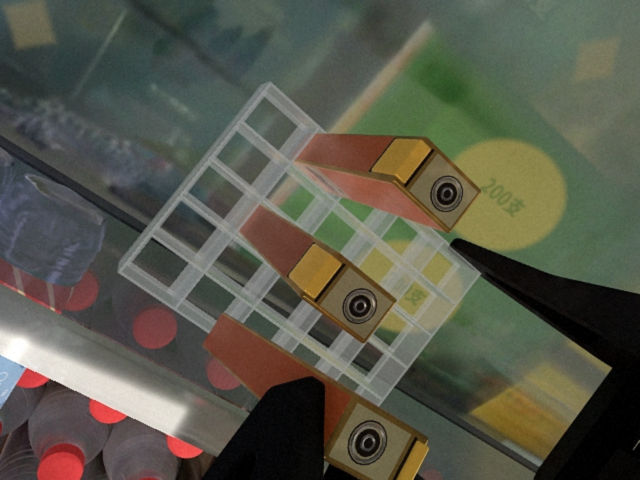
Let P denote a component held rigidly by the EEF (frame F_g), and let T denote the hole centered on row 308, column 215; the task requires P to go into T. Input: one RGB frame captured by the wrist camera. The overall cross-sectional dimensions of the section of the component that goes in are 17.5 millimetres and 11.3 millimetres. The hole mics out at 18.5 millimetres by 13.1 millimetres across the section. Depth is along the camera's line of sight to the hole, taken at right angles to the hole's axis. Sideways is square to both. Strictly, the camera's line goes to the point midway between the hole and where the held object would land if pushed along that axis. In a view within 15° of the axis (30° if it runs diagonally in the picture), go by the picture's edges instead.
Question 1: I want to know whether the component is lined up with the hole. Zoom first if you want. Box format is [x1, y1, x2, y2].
[160, 240, 390, 470]
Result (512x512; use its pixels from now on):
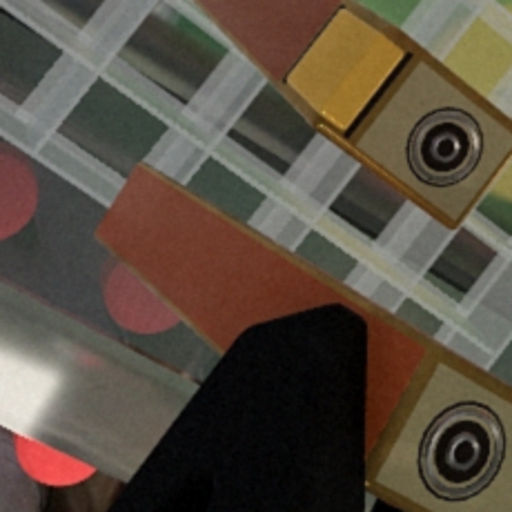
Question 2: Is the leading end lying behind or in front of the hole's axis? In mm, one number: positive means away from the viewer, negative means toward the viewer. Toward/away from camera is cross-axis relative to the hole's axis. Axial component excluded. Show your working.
Leading end at [170, 228], hole at [123, 152]
Gap along the axis ≈ 11.3 mm
Pushed straight in, it lands at [156, 199]
Its miss has a component of 56.4 px away from the viewer
Scale that way ≈ 6.83 px/mm
Offset = 56.4 / 6.83 = 8.3 mm
=> 8.3
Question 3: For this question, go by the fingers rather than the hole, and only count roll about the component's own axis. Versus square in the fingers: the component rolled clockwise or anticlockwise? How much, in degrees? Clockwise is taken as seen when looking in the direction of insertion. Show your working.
Across its leading end, its midline runs from [146, 266] to [192, 191]
Square in the fingers, that would run from [146, 266] to [193, 191]
So it's rolled about 1° anticlockwise
=> 1 deg anticlockwise
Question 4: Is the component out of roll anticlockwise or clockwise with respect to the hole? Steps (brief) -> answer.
Across its leading end, its midline runs from [146, 266] to [192, 191]
Matched to the hole, that would run from [144, 265] to [195, 192]
So it's rolled about 3° anticlockwise
=> anticlockwise
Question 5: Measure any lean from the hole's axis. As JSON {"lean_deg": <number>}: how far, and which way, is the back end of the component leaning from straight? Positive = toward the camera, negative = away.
{"lean_deg": 5}
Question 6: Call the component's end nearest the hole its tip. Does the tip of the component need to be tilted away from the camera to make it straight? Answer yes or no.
no
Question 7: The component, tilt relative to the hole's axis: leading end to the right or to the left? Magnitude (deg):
10 deg left
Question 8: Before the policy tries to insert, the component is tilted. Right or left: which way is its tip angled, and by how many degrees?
Left, 10 degrees
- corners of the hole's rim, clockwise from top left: [99, 76], [205, 151], [146, 226], [37, 153]
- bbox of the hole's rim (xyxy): [37, 76, 205, 226]
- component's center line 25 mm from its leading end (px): [232, 275]
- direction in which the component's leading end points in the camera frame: [-0.42, -0.05, 0.91]
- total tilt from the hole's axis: 11 deg
